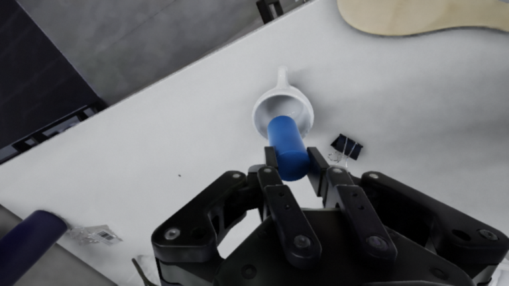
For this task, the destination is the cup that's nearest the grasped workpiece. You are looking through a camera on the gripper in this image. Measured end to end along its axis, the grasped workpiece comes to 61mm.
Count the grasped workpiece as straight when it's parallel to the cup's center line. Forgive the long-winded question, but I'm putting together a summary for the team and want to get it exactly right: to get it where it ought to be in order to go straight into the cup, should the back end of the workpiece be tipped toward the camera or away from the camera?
Away

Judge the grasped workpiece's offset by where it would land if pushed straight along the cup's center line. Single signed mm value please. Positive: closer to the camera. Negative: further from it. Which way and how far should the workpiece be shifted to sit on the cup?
3

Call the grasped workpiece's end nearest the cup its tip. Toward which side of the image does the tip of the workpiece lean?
Left

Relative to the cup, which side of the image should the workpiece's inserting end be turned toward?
Right

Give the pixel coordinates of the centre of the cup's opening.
(281, 121)

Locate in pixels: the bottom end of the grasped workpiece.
(281, 128)

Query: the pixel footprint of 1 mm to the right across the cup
1.0

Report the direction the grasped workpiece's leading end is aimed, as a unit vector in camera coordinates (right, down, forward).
[-0.01, -0.52, 0.85]

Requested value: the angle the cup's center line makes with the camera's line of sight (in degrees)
29°

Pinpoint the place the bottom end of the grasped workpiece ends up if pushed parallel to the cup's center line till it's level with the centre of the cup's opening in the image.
(282, 123)
